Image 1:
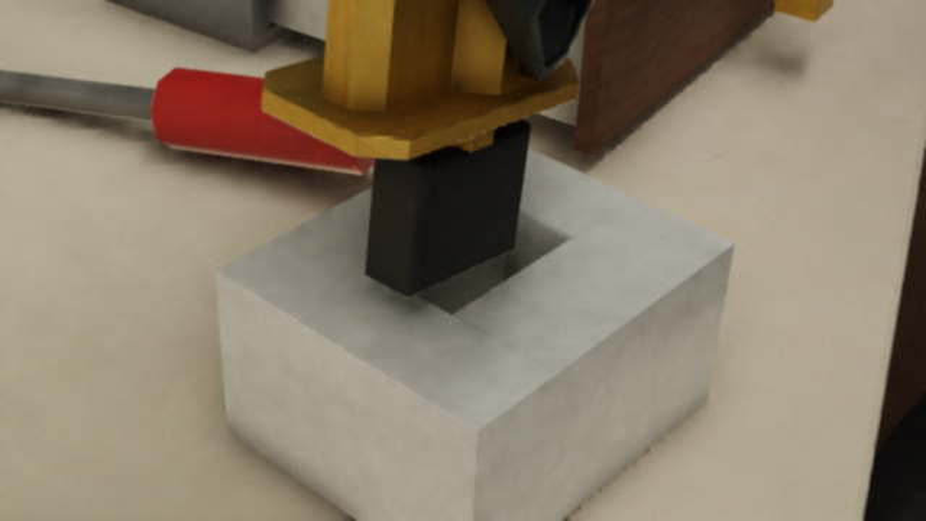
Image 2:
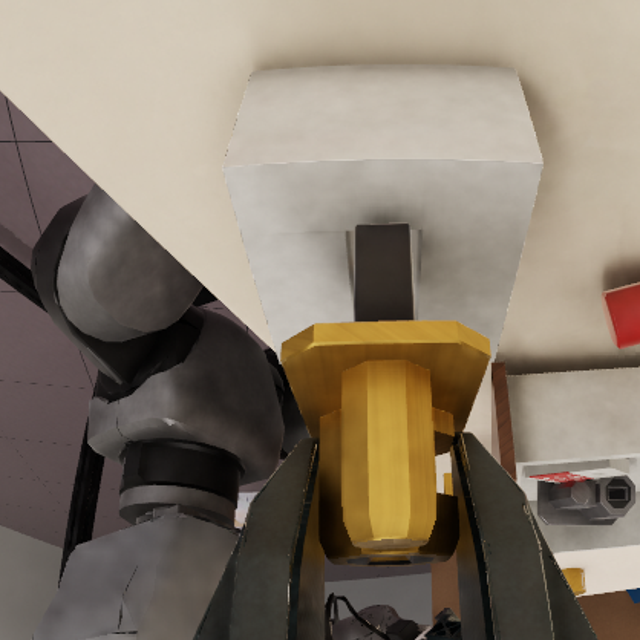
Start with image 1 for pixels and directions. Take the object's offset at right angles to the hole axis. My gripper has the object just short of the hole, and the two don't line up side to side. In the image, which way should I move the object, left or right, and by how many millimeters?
Right, 6 mm
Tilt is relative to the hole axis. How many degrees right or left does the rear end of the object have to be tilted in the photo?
3.8° left.
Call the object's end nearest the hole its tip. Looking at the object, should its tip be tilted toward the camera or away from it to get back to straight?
away
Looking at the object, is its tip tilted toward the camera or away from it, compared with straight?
toward
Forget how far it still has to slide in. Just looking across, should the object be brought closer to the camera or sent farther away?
farther away
